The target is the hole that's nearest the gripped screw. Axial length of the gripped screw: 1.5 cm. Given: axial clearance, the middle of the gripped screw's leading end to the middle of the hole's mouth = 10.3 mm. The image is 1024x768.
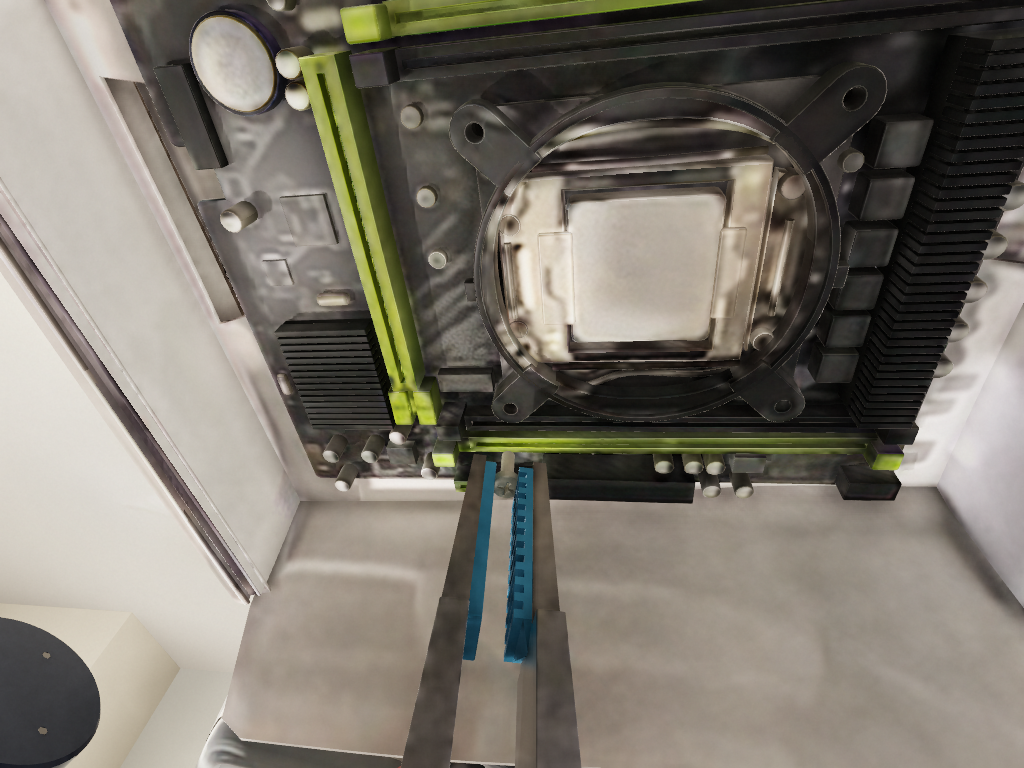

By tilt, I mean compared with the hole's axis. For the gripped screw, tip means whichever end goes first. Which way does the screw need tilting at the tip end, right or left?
Right
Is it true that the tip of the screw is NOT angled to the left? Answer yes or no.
no
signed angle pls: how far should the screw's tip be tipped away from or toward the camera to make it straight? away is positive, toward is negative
-6°
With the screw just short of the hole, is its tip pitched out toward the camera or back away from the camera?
Back away from the camera
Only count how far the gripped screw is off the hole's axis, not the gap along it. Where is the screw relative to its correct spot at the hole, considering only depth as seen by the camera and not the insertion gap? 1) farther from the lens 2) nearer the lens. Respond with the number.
1
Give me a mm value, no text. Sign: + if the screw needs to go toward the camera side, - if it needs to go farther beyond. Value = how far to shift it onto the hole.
9.5
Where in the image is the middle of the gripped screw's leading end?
(508, 455)
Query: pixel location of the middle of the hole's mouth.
(510, 409)
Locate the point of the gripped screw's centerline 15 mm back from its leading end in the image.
(506, 488)
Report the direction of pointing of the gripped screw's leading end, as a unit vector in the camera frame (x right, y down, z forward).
[0.04, -0.51, 0.86]
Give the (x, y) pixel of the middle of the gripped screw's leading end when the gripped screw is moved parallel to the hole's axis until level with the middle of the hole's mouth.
(512, 432)
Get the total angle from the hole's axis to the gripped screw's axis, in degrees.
7°
